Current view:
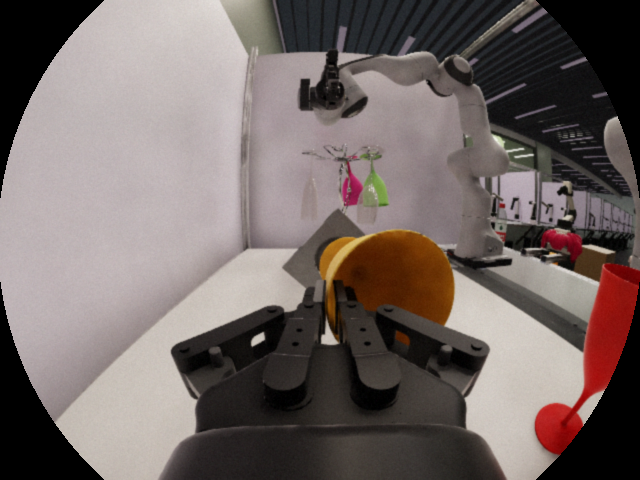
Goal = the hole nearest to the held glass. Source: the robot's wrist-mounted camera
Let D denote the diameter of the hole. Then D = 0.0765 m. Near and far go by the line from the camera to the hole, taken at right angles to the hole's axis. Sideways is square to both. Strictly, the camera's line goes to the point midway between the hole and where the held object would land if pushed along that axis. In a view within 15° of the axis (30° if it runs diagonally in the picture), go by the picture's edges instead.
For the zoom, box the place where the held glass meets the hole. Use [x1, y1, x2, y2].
[210, 190, 470, 450]
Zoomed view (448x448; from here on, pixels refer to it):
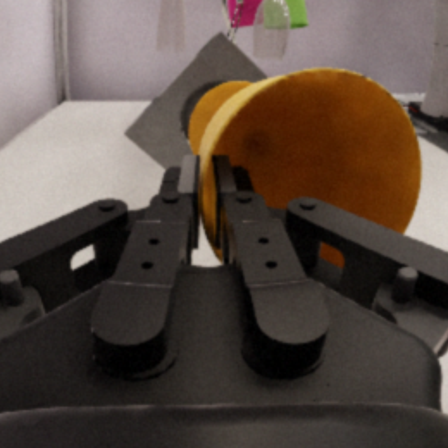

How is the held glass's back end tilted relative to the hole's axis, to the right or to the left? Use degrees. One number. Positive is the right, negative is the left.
5

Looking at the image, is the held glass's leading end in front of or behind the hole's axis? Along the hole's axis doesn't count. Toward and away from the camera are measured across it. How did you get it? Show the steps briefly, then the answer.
Leading end at (238, 131), hole at (219, 120)
Gap along the axis ≈ 81.3 mm
Pushed straight in, it lands at (225, 105)
Its miss has a component of 10.8 px toward the viewer
Scale that way ≈ 0.99 px/mm
Offset = 10.8 / 0.99 = 10.9 mm
Final answer: In front

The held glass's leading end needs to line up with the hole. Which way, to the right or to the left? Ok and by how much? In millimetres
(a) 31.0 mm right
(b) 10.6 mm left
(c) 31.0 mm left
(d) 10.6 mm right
b

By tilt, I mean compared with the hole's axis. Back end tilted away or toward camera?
toward

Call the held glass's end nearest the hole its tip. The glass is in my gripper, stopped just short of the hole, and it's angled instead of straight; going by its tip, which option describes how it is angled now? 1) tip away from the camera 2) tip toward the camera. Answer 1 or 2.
1
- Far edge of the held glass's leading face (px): (258, 174)
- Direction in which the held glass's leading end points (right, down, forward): [-0.05, -0.01, 1.00]
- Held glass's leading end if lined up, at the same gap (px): (231, 149)
